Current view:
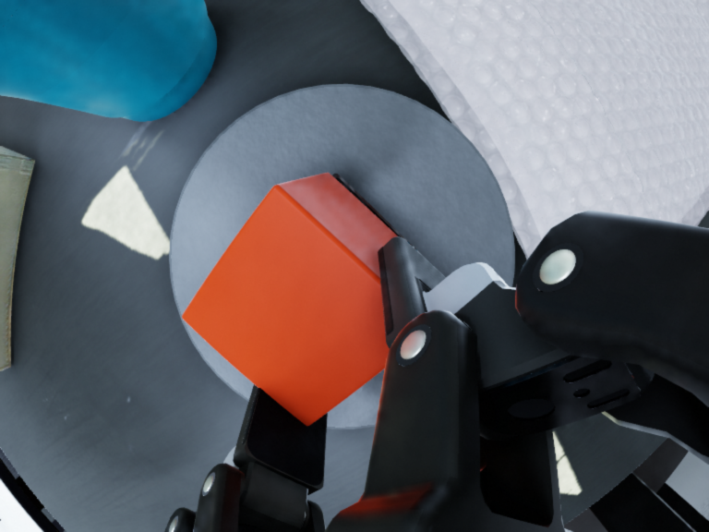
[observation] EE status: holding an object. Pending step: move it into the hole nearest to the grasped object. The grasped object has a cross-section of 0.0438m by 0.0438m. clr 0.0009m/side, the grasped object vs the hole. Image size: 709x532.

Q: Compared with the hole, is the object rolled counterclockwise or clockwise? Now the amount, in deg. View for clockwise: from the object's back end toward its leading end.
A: counterclockwise, 1 degree
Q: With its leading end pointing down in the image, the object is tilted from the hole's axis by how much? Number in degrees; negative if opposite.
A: -12
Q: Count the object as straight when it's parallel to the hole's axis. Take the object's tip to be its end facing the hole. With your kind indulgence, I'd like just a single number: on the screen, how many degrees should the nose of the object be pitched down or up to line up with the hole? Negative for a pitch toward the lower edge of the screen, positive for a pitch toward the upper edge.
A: -12°
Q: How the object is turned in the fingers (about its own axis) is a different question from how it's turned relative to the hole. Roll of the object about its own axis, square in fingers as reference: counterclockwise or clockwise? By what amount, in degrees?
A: counterclockwise, 1 degree
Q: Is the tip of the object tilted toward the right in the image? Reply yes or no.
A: yes
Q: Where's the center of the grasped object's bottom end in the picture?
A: (334,265)
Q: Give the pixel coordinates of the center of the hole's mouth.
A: (337,264)
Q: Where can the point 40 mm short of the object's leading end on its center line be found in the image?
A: (296,318)
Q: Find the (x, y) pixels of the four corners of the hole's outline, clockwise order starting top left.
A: (335,171), (429,262), (340,352), (248,265)
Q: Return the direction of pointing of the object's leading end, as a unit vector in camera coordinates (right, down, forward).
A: [0.17, -0.31, 0.94]
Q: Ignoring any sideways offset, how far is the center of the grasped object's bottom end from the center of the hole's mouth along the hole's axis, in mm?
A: Hard to tell from nearly end-on: roughly 0 to 10 mm. A side view would settle it.
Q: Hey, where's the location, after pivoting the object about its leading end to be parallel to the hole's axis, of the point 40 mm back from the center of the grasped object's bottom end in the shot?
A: (322,283)
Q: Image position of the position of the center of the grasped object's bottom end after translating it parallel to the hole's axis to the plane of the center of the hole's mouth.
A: (335,263)
